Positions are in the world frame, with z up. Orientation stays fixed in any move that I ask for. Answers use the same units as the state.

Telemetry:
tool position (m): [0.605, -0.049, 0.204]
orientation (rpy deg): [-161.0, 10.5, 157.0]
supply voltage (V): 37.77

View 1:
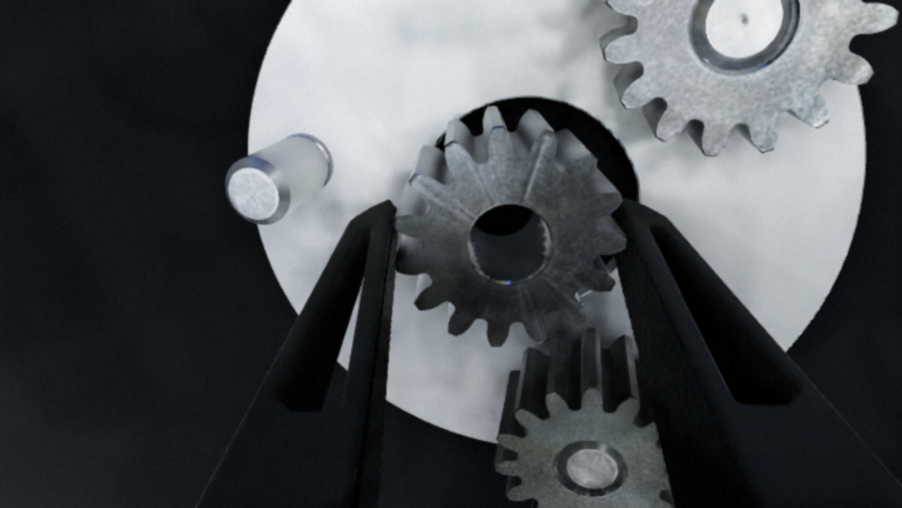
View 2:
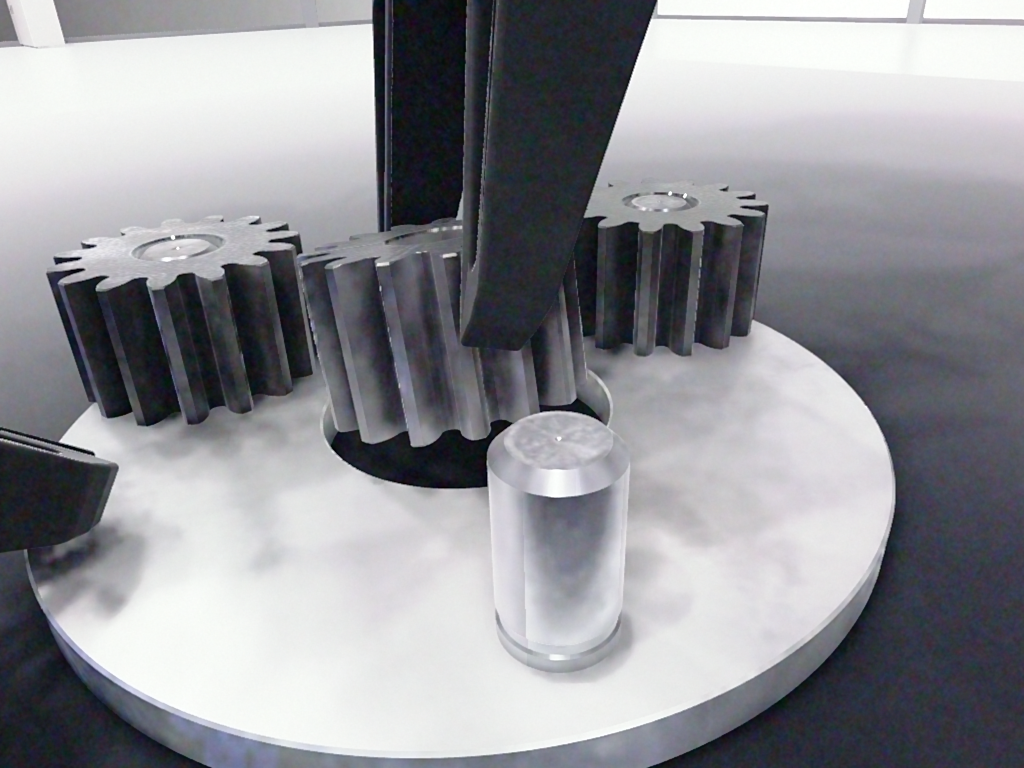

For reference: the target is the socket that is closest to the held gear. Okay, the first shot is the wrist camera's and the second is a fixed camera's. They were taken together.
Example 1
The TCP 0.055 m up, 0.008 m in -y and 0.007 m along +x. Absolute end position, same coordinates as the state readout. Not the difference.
[0.612, -0.057, 0.259]
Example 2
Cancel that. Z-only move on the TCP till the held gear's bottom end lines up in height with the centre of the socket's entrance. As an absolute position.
[0.605, -0.049, 0.199]
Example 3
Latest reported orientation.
[-161.0, 10.5, 157.0]
